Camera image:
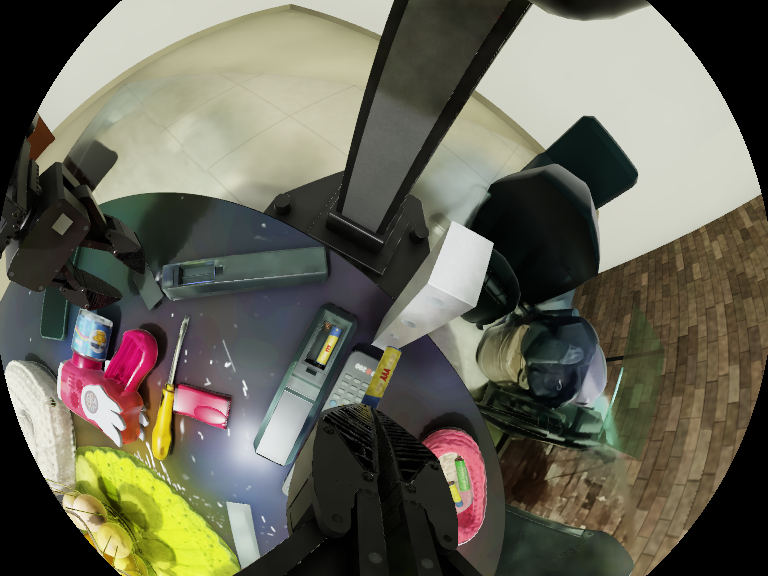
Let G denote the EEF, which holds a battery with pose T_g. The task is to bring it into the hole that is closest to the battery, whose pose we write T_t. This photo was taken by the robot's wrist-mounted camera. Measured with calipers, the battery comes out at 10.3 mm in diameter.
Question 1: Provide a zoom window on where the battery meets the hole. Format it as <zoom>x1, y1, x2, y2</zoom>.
<zoom>340, 290, 460, 410</zoom>
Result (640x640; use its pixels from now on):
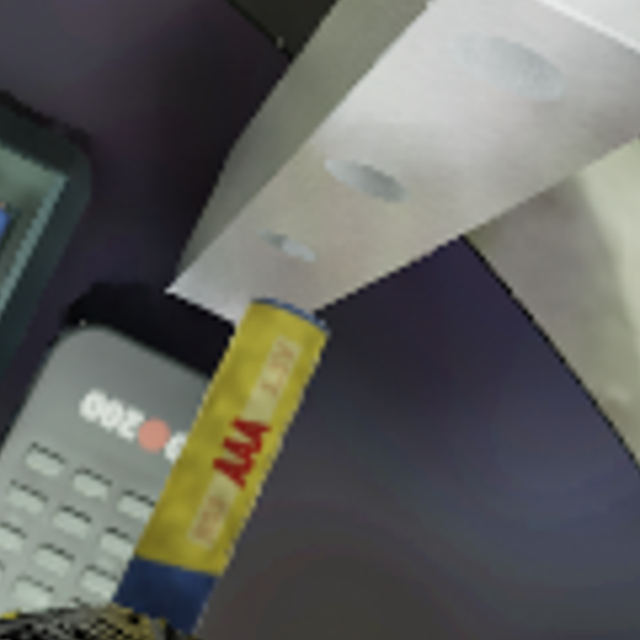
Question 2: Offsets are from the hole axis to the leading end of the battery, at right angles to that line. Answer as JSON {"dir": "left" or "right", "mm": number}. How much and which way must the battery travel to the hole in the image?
{"dir": "right", "mm": 2}
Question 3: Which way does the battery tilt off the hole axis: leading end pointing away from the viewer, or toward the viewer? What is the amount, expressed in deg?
Away, 2°
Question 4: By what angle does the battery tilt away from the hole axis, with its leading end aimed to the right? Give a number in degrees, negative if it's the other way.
0
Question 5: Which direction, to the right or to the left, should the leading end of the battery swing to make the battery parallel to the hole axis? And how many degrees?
0°
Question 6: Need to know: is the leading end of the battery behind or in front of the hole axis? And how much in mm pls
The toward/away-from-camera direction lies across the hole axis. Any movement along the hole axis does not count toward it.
Hard to tell from this view: somewhere between 3 mm in front and 8 mm behind. I'd look again from closer, or from another side.
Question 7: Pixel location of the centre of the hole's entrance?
[368, 181]
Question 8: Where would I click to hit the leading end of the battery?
[291, 312]
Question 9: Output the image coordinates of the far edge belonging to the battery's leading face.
[287, 320]
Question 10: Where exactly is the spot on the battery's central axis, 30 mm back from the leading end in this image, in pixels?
[188, 540]
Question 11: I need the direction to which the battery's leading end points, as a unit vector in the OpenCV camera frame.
[0.41, -0.83, 0.39]
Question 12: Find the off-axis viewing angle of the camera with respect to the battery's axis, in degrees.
78°
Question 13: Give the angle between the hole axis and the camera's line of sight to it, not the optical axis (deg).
74°
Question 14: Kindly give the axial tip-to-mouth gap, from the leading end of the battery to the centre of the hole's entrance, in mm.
19 mm
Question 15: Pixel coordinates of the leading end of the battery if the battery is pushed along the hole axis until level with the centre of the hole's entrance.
[352, 173]
